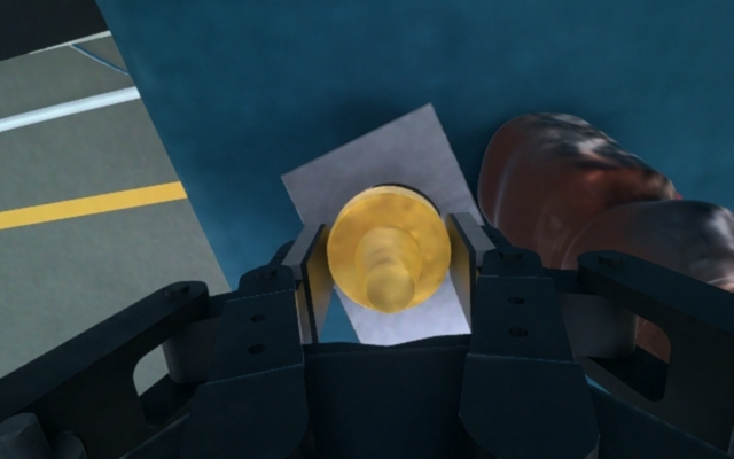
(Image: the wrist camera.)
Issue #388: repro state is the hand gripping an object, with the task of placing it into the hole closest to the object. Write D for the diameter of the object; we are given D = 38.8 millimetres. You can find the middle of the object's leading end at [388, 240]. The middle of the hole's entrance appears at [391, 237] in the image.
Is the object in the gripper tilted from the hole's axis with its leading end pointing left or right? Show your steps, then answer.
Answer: Leading end at [388, 240]
30 mm back along its center line: [388, 270]
If it were straight, that would be at [380, 258]
The difference has a component of 7.7 px right
At about 3.57 px/mm, that's 7.7 / 3.57 = 2.2 mm
Its tail end leans asin(2.2 / 30) = 4° that way, so its leading end points left
Answer: left
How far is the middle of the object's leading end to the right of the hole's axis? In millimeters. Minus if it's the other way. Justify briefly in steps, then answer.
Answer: Leading end at [388, 240], hole at [391, 237]
Gap along the axis ≈ 7.7 mm
Pushed straight in, it lands at [389, 237]
Its miss has a component of 1.6 px left
Scale that way ≈ 2.73 px/mm
Offset = 1.6 / 2.73 = 0.6 mm
Answer: -0.6
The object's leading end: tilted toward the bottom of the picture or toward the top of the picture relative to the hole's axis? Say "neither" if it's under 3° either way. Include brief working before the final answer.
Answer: Leading end at [388, 240]
30 mm back along its center line: [388, 270]
If it were straight, that would be at [380, 258]
The difference has a component of 11.9 px toward the bottom of the picture
At about 3.5 px/mm, that's 11.9 / 3.5 = 3.4 mm
Its tail end leans asin(3.4 / 30) = 7° that way, so its leading end points toward the top of the picture
Answer: up
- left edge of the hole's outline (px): [337, 236]
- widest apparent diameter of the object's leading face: 111 px
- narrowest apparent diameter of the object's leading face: 106 px
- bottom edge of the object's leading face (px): [387, 292]
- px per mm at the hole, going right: 2.7
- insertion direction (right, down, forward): [0.12, -0.14, 0.98]
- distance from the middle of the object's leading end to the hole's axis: 0.6 mm
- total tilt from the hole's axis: 8°
